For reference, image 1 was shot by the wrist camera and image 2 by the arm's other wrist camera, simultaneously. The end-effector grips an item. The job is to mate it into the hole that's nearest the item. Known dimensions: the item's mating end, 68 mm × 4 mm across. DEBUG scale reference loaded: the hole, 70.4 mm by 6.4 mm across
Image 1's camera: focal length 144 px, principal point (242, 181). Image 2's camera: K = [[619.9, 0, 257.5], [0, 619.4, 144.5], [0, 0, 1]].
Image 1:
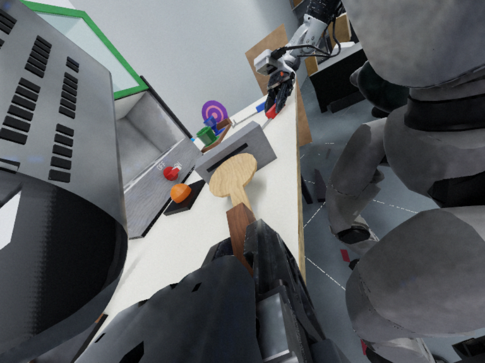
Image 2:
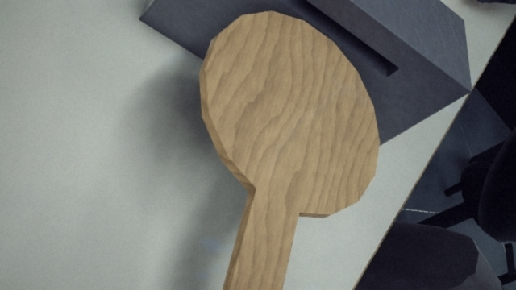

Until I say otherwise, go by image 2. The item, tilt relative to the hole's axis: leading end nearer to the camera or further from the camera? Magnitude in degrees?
nearer, 6 deg

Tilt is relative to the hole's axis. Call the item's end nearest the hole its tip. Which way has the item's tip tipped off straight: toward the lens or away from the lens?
Toward the lens, by 6°.

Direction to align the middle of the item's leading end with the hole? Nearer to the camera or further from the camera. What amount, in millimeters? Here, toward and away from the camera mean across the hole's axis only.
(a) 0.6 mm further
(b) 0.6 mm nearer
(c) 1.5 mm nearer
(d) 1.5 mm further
c

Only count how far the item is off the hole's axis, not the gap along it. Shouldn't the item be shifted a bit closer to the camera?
Yes
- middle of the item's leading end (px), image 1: (227, 160)
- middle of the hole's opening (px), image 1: (226, 158)
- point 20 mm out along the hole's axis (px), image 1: (228, 163)
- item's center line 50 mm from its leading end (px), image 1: (234, 181)
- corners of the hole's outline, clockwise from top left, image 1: (206, 169), (246, 142), (248, 146), (208, 172)
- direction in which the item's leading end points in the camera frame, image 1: [-0.22, -0.58, 0.78]
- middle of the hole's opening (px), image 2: (322, 21)
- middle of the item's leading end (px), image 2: (315, 33)
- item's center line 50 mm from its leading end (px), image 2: (286, 152)
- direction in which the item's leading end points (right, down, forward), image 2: [0.22, -0.82, 0.53]
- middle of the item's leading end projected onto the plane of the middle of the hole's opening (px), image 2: (316, 24)
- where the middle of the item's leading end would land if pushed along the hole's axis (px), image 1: (227, 159)
